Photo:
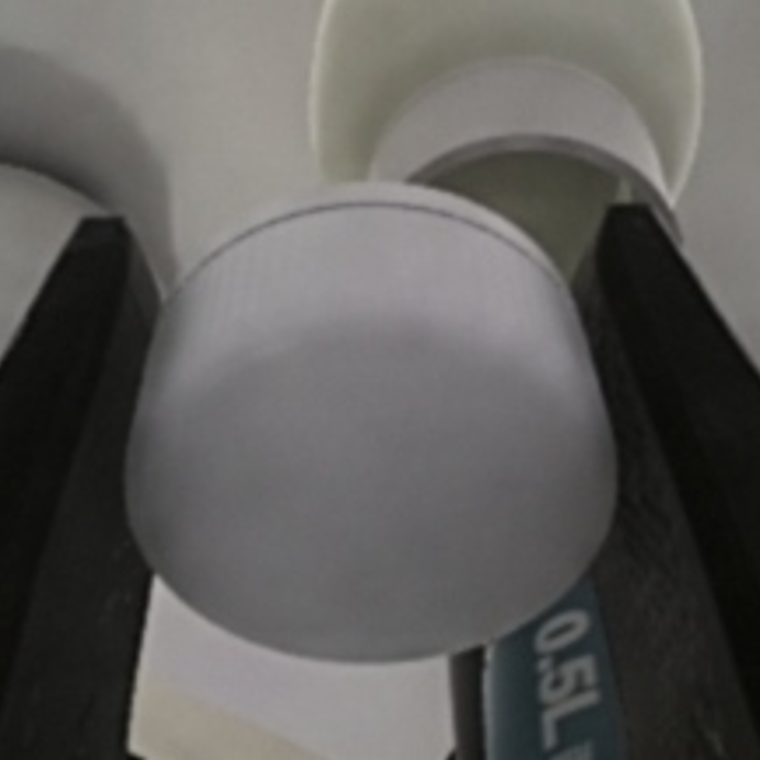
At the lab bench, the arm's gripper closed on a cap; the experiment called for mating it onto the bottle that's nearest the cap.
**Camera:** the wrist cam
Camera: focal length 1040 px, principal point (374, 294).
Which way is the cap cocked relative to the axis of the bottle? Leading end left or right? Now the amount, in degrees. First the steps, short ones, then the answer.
Leading end at (368, 374)
10 mm back along its center line: (370, 447)
If it were straight, that would be at (361, 449)
The difference has a component of 9.0 px right
At about 12.05 px/mm, that's 9.0 / 12.05 = 0.7 mm
Its back end leans asin(0.7 / 10) = 4° that way, so its leading end points left
Answer: left, 4°
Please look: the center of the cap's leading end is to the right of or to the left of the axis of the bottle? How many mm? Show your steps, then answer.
Leading end at (368, 374), bottle at (520, 281)
Gap along the axis ≈ 16.5 mm
Pushed straight on, it lands at (378, 275)
Its miss has a component of 142.5 px left
Scale that way ≈ 9.67 px/mm
Offset = 142.5 / 9.67 = 14.7 mm
Answer: left, 14.7 mm
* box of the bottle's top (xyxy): [359, 133, 685, 404]
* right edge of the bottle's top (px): (686, 279)
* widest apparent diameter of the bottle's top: 326 px
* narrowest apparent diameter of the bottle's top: 270 px
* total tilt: 4°
